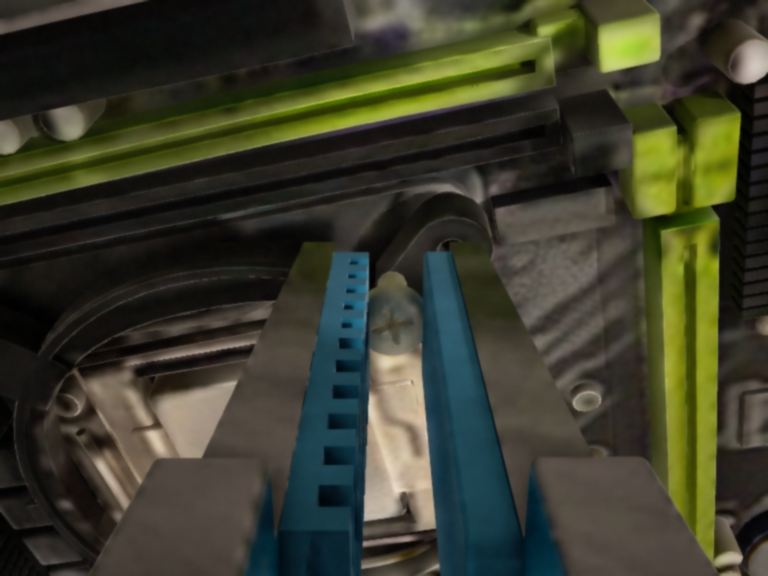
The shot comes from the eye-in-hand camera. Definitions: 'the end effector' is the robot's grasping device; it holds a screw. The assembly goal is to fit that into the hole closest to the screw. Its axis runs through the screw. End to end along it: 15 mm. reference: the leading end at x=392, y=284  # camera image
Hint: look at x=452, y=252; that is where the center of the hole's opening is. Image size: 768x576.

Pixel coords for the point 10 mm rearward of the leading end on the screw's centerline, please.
x=392, y=310
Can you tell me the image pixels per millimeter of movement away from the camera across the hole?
6.0
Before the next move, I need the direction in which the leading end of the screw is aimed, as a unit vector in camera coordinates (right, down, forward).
[0.01, -0.32, 0.95]
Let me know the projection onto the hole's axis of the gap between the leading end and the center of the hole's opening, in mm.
7.9
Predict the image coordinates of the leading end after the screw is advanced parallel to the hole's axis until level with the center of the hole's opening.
x=391, y=253
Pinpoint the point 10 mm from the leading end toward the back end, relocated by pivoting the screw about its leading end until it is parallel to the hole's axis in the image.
x=392, y=329
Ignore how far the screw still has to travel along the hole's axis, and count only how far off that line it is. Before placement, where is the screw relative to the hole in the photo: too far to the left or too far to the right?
It's too far to the left.
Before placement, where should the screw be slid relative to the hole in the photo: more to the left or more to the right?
It should be slid more to the right.
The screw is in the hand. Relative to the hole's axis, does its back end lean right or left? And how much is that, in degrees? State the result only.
1° right
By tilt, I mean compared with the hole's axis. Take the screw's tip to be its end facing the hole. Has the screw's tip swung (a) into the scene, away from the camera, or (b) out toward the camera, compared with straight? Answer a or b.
a
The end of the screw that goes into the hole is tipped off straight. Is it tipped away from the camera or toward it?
away
